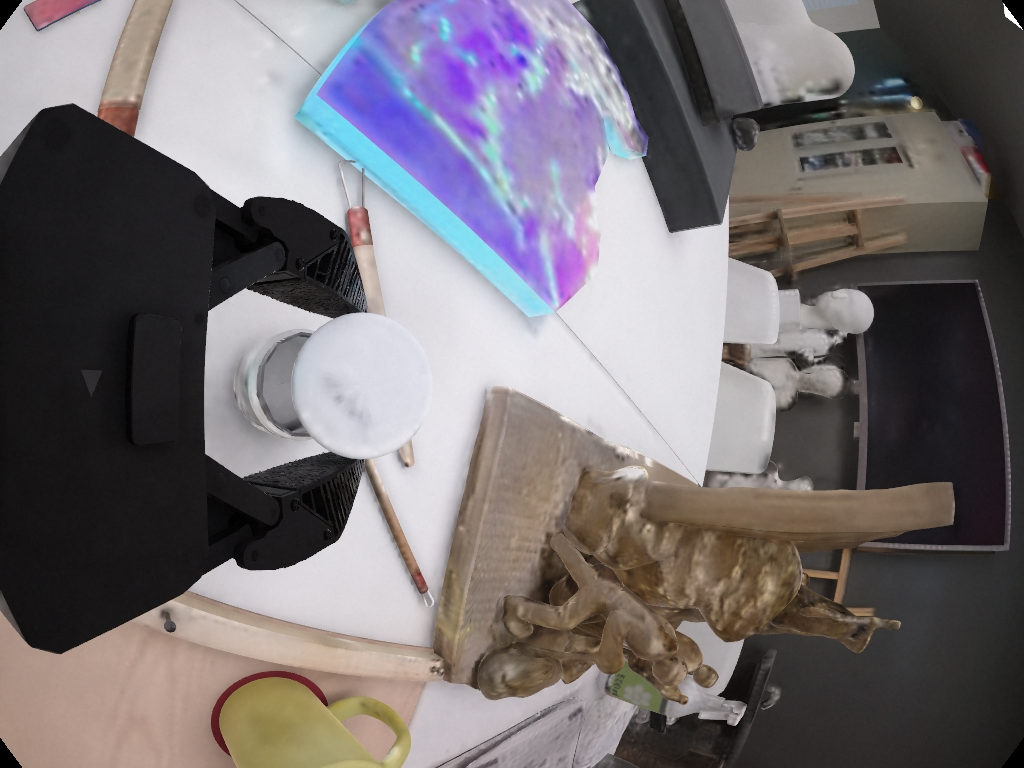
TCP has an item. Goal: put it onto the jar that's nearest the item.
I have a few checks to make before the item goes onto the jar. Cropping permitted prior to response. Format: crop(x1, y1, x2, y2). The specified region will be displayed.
crop(220, 290, 510, 580)
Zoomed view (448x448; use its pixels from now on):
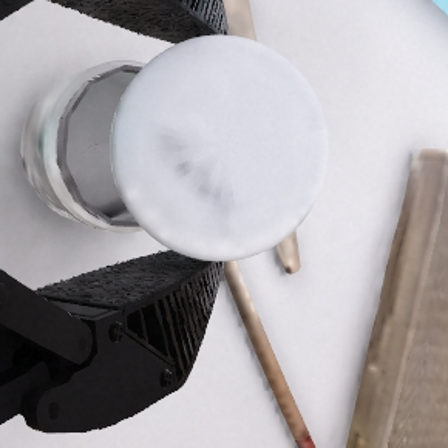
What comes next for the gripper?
Swing the item's back end 18° to the far side, pivoting on its leading end. Shift the item 1 mm toward the top of the picture and 6 mm to the near side. Then guide it straight on.
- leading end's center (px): [217, 148]
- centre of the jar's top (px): [137, 146]
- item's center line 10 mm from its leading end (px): [224, 148]
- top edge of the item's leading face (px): [218, 39]
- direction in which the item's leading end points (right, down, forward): [-0.51, 0.00, 0.86]
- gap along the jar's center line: 44 mm
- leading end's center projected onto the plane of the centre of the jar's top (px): [155, 148]
